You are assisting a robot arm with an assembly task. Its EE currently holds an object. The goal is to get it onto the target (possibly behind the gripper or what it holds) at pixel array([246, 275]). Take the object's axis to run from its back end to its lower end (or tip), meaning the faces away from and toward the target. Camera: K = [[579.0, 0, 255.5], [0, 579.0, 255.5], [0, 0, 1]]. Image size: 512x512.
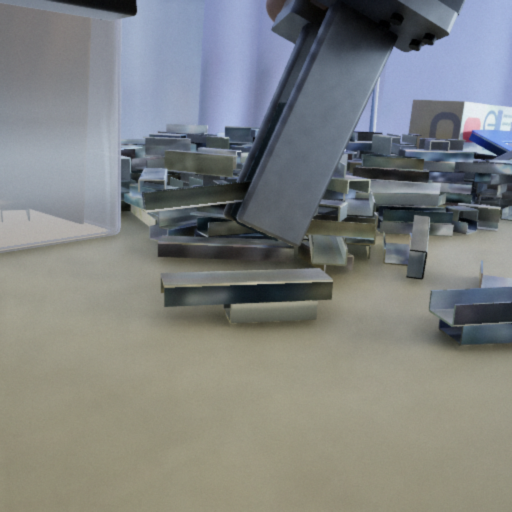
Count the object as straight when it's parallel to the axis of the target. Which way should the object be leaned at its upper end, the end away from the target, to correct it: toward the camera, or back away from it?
Toward the camera
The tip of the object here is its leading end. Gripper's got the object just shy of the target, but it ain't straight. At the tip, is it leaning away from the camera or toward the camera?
Toward
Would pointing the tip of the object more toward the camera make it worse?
Yes
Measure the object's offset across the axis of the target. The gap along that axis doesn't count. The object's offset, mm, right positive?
-8.4 mm
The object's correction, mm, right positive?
8.4 mm
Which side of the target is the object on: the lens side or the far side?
the far side
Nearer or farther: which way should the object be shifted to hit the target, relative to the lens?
Nearer
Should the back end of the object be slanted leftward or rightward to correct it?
It should be slanted rightward.
